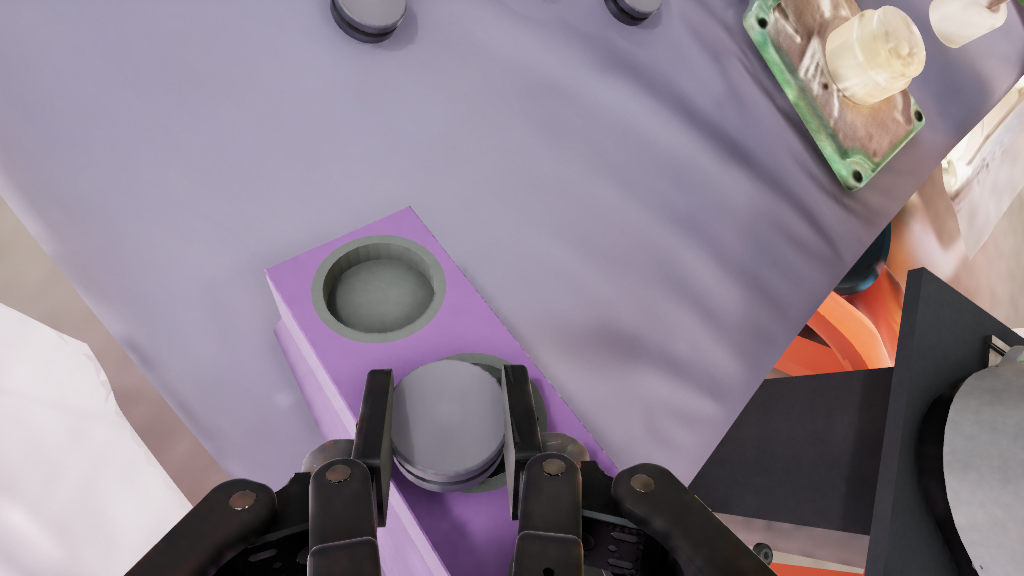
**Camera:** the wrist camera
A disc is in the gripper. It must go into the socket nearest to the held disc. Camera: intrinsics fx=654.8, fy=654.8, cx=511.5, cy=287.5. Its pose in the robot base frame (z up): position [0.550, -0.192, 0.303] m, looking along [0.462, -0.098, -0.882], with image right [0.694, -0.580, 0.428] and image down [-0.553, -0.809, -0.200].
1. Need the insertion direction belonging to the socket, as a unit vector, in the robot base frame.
[0.00, -0.50, -0.87]
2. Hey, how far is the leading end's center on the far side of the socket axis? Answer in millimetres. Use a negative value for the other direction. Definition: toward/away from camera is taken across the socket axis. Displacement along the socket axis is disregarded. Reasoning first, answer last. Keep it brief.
Leading end at (448, 436), socket at (472, 418)
Gap along the axis ≈ 2.0 mm
Pushed straight in, it lands at (448, 439)
Its miss has a component of 21.6 px toward the camera
Scale that way ≈ 3.17 px/mm
Offset = 21.6 / 3.17 = 6.8 mm
Final answer: -6.8
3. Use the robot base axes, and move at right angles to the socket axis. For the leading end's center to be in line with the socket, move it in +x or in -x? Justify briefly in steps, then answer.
Move right ≈ 6.9 mm, along [0.70, -0.62, 0.36]
Move away from the camera ≈ 6.8 mm, along [0.72, 0.60, -0.35]
x: 6.9 × 0.7 + 6.8 × 0.72 = 9.7 mm
Final answer: +x
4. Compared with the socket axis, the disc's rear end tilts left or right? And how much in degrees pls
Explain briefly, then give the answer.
Leading end at (448, 436)
10 mm back along its center line: (448, 422)
If it were straight, that would be at (448, 422)
The difference has a component of 0.5 px left
At about 3.61 px/mm, that's 0.5 / 3.61 = 0.1 mm
Its rear end leans asin(0.1 / 10) = 1° that way, so its leading end points right
Final answer: Left, 1°
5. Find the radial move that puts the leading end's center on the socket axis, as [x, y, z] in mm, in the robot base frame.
[9.7, -0.2, 0.1]
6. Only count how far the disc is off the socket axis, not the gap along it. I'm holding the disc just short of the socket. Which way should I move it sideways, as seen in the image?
Right.
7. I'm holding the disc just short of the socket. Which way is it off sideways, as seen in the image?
Left.
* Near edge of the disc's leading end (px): (445, 493)
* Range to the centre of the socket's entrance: 20.1 cm
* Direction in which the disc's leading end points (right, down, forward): [-0.07, 0.58, 0.81]
